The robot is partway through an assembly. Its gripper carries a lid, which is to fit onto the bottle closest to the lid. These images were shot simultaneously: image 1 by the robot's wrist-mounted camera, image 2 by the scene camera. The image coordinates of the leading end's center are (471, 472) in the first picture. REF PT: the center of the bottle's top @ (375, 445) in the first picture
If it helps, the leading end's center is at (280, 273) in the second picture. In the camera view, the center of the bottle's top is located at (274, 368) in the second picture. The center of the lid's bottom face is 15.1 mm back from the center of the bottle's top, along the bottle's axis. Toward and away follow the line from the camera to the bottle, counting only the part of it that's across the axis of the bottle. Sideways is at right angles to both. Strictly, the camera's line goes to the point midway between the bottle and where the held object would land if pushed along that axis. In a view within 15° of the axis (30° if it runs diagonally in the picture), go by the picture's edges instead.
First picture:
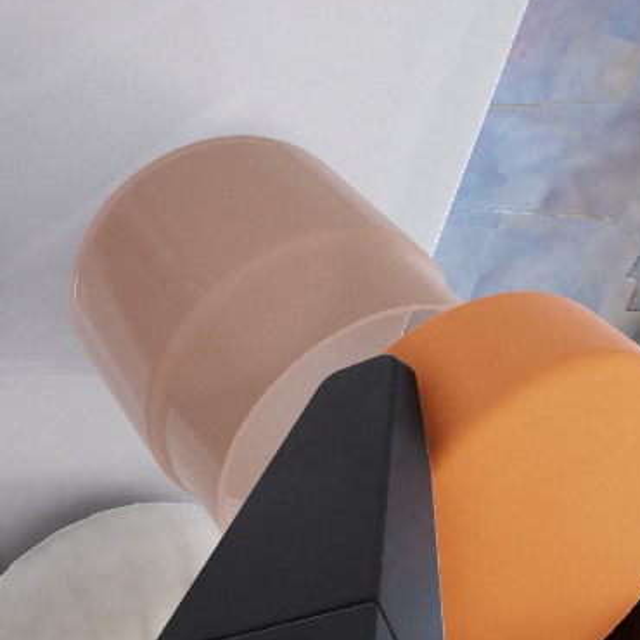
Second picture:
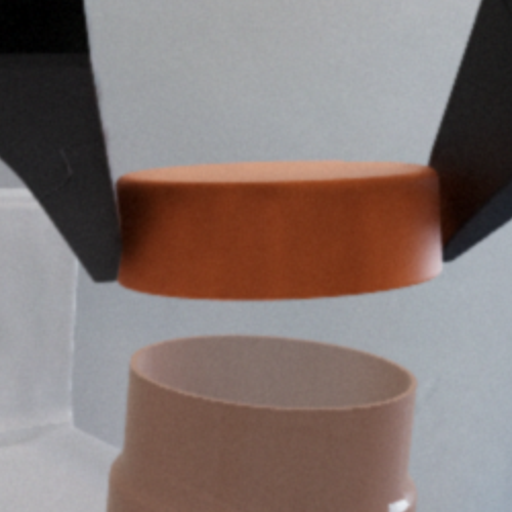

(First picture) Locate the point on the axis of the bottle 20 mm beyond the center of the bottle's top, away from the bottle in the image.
(452, 533)
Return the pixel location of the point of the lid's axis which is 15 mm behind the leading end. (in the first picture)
(535, 534)
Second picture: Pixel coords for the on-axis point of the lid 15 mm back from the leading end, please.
(278, 187)
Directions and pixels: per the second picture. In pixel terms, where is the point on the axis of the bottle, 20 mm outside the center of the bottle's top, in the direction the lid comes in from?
(285, 252)
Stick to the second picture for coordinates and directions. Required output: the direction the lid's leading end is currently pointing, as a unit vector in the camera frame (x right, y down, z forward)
[0.02, 1.00, 0.09]
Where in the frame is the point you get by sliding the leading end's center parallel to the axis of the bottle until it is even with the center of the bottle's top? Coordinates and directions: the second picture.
(273, 357)
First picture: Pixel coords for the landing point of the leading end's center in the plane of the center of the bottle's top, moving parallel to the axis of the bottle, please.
(412, 411)
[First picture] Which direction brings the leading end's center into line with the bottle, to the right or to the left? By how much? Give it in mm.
left, 7 mm
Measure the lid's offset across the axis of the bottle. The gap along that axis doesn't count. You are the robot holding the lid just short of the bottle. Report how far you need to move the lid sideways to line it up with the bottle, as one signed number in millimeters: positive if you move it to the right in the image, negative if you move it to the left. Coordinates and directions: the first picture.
-7 mm
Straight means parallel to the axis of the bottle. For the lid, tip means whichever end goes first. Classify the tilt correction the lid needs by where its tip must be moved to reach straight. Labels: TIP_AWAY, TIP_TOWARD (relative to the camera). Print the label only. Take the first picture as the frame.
TIP_TOWARD
